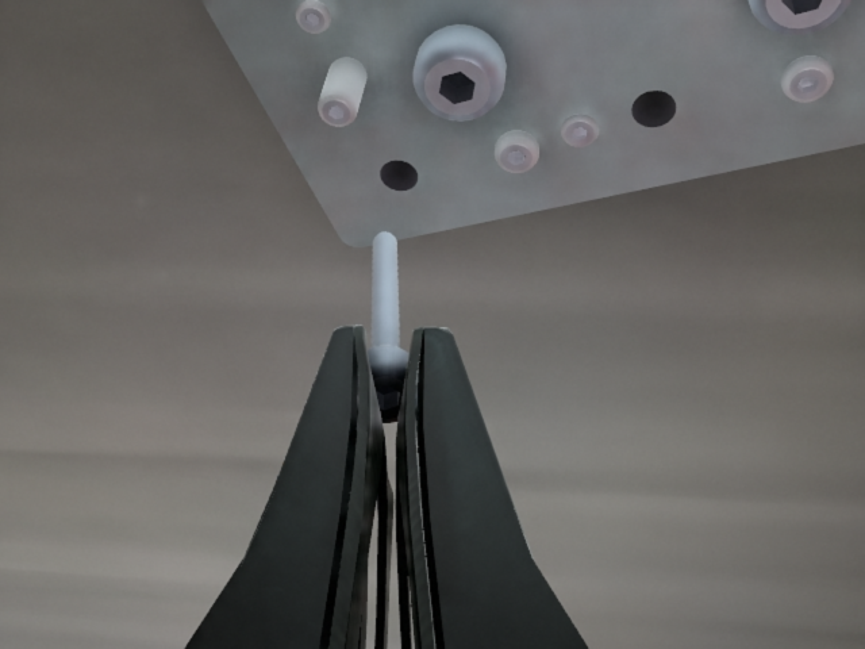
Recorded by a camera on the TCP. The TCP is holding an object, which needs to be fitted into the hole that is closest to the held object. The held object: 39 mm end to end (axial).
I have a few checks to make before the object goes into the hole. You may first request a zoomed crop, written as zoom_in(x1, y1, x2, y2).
zoom_in(190, 40, 550, 400)
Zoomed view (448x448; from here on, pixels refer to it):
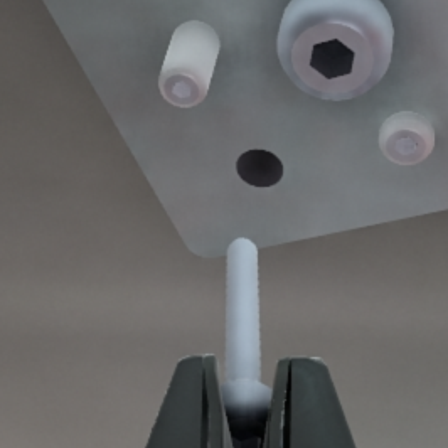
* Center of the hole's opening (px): x=259, y=168
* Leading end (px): x=242, y=249
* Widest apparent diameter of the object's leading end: 31 px
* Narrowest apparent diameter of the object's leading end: 28 px
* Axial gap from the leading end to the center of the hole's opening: 17.2 mm
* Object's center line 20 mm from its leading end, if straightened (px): x=213, y=379
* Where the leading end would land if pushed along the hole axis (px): x=262, y=156

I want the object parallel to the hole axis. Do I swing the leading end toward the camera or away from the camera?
Toward

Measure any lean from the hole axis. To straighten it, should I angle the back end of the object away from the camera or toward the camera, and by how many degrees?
Away from the camera, 18 degrees

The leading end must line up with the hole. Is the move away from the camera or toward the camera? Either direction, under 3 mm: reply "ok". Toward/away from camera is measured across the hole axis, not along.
ok

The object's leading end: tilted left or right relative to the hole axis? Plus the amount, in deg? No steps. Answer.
Left, 5°
